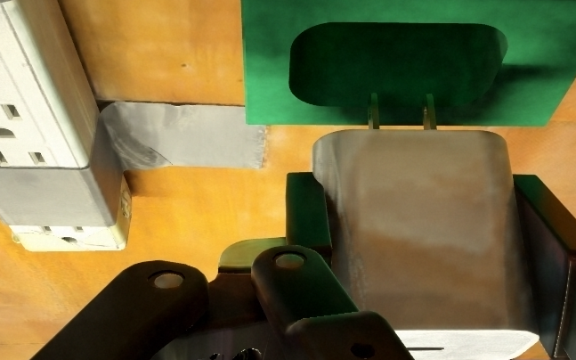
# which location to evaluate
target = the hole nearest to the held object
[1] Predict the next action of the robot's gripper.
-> Shift the held object 10 mm toward the camera. Then guide it straight in.

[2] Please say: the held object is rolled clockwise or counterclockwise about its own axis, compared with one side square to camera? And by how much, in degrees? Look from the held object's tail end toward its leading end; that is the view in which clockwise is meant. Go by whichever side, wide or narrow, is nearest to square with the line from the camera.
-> clockwise, 12.0 deg

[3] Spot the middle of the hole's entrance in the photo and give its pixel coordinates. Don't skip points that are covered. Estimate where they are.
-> (394, 68)

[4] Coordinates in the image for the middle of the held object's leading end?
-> (399, 96)

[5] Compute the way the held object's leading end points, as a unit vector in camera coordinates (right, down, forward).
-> [-0.01, -0.88, 0.48]

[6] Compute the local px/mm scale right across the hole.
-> 4.6

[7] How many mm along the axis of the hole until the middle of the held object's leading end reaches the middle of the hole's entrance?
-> 1 mm

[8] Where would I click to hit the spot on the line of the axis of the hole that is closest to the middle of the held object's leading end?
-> (395, 71)

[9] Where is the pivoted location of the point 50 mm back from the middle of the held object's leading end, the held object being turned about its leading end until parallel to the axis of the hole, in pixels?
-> (420, 308)
